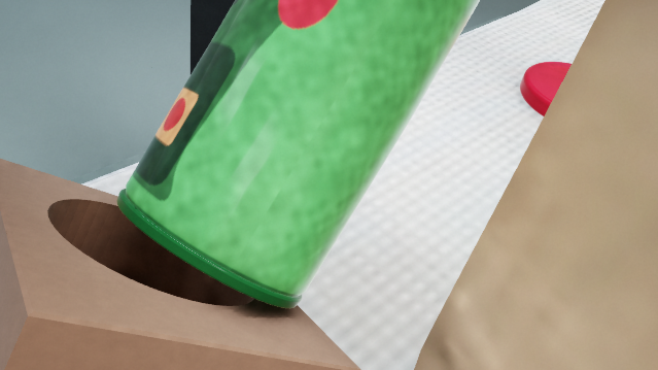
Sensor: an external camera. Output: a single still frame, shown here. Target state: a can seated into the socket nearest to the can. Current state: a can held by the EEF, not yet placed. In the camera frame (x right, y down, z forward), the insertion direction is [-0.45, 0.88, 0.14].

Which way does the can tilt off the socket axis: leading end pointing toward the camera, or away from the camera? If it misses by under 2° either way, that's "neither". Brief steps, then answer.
If it were straight, the can would be seen about 75° from end-on
It's seen about 80° from end-on
Its rear end leans 80 - 75 = 5° away from the camera, so its leading end points toward the camera
Final answer: Toward

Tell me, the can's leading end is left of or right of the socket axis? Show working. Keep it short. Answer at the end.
Leading end at (209, 252), socket at (158, 248)
Gap along the axis ≈ 5.6 mm
Pushed straight in, it lands at (202, 267)
Its miss has a component of 47.4 px right
Scale that way ≈ 3.15 px/mm
Offset = 47.4 / 3.15 = 15.0 mm
Final answer: Right

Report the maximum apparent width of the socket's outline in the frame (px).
225 px

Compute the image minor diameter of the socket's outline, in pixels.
65 px

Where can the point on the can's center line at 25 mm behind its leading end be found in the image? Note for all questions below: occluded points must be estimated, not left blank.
(249, 186)

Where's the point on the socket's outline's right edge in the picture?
(257, 292)

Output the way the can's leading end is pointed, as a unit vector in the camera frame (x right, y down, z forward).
[-0.53, 0.85, 0.03]

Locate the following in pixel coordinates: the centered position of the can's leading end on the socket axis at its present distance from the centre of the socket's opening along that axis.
(165, 233)

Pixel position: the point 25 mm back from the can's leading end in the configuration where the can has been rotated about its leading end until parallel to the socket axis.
(242, 183)

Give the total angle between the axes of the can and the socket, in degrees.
8°
